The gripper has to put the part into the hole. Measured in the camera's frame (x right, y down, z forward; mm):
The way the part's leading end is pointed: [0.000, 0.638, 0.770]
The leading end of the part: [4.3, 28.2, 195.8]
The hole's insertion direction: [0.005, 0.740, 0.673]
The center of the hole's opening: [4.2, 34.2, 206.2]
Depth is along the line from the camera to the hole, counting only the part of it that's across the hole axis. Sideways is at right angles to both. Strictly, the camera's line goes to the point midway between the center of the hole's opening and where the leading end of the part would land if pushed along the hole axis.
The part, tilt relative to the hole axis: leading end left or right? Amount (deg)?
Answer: 1 degree left
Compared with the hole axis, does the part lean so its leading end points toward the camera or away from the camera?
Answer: away
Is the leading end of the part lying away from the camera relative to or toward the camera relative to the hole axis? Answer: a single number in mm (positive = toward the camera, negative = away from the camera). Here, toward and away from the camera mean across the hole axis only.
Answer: 4
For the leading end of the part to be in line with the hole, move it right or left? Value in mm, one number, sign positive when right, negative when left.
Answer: 0
